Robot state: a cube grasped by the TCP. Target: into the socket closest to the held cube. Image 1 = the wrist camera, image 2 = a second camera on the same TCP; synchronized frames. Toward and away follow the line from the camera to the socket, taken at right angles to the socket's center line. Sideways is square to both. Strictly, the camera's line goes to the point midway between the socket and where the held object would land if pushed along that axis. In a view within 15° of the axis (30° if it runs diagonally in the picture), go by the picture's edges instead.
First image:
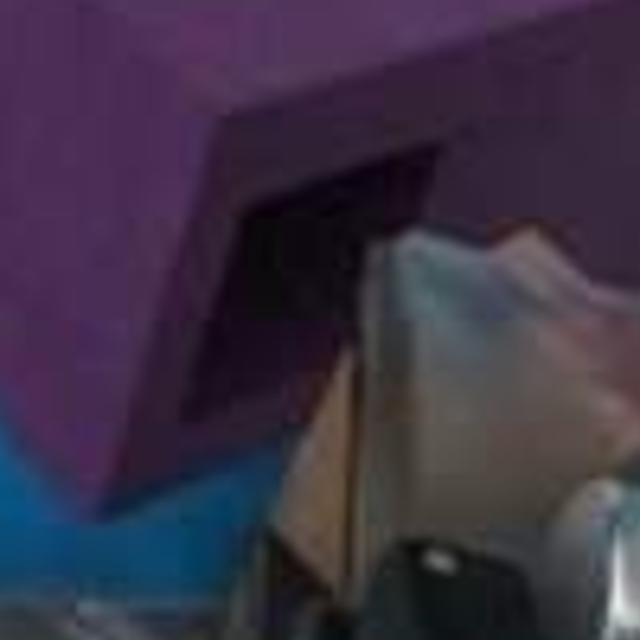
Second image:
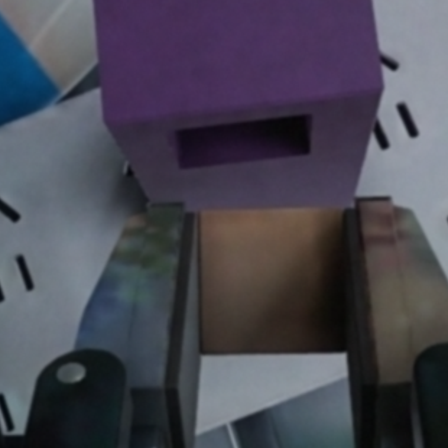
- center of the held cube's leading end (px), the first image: [400, 371]
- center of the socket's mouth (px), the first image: [312, 280]
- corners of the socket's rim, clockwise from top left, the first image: [245, 204], [447, 135], [372, 348], [173, 431]
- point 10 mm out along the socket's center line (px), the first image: [402, 367]
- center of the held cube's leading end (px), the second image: [270, 216]
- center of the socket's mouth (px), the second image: [241, 143]
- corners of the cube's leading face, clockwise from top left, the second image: [197, 209], [343, 206], [335, 222], [207, 225]
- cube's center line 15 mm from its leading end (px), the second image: [272, 321]
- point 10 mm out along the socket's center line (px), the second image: [248, 208]
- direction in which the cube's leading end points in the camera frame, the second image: [-0.01, -1.00, 0.09]
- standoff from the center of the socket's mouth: 12.4 mm
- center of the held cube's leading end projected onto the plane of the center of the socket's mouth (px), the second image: [261, 133]
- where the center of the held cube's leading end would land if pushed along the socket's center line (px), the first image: [286, 261]
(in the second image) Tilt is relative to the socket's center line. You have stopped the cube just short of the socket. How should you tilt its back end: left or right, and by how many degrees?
Right, 5°
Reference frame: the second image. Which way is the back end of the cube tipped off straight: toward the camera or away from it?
The back end is tipped away from the camera.
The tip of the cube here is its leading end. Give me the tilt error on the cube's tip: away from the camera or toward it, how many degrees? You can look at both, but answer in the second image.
Toward the camera, 6°
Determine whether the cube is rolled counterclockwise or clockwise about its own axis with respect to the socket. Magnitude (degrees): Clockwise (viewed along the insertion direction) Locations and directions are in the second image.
0°
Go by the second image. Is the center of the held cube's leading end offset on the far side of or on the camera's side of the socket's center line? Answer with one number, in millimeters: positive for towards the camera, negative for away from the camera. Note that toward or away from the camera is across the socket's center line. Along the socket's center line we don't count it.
3.8
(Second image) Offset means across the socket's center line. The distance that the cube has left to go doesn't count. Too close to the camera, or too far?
Too close.
